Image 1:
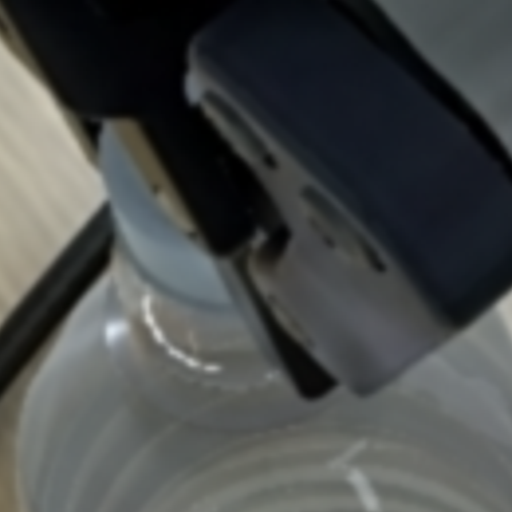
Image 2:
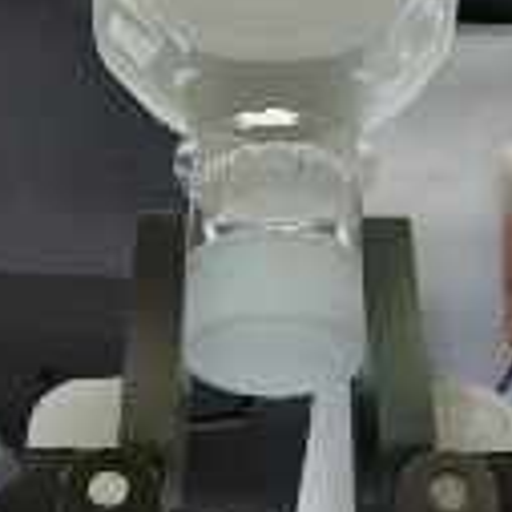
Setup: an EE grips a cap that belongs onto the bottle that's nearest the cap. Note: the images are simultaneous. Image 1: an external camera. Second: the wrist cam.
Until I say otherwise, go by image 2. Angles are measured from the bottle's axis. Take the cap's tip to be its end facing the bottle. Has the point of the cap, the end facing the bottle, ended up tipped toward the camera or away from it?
Away from it
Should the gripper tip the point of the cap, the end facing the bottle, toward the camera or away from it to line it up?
Toward the camera
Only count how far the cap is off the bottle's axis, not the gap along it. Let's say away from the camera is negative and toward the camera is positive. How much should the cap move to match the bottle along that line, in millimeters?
+3.5 mm
